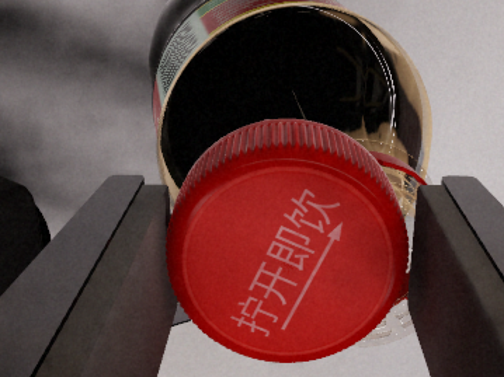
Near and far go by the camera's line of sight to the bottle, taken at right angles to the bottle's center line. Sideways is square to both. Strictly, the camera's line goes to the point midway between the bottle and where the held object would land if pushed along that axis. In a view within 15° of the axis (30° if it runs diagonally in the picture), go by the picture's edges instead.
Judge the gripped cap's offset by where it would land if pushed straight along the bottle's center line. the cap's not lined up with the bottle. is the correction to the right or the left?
to the right
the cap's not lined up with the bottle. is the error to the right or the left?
to the left
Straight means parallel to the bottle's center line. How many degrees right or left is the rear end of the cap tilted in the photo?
8.1° left.
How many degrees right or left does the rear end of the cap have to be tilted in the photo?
8.1° right.
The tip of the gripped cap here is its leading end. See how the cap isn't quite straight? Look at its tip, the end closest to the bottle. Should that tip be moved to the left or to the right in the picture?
Left
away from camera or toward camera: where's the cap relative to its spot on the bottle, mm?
toward camera, 17.2 mm
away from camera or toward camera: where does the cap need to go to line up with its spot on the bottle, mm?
away from camera, 17.2 mm
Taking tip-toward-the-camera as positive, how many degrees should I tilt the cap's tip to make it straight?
7.8 degrees
